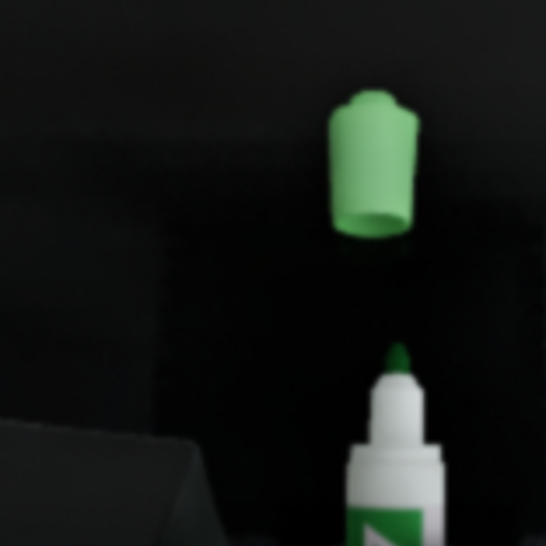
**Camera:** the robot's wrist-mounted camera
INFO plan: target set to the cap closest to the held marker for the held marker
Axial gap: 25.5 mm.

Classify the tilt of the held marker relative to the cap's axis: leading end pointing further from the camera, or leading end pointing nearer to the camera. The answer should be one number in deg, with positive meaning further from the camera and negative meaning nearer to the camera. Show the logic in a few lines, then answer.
If it were straight, the held marker would be seen about 79° from end-on
It's seen about 82° from end-on
Its rear end leans 82 - 79 = 3° further from the camera, so its leading end points nearer to the camera
Answer: -3
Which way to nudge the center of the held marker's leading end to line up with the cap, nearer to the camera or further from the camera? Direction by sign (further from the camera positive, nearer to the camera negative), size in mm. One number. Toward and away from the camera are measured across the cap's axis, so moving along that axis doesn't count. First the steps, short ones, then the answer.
Leading end at [397, 343], cap at [371, 224]
Gap along the axis ≈ 25.5 mm
Pushed straight in, it lands at [398, 214]
Its miss has a component of 10.7 px nearer to the camera
Scale that way ≈ 1.68 px/mm
Offset = 10.7 / 1.68 = 6.4 mm
Answer: 6.4
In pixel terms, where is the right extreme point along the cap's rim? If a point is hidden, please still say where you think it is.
[407, 225]
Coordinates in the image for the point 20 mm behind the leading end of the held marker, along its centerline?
[396, 450]
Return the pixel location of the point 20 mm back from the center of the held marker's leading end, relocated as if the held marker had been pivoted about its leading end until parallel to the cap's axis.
[397, 450]
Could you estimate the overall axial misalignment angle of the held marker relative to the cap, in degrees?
4°
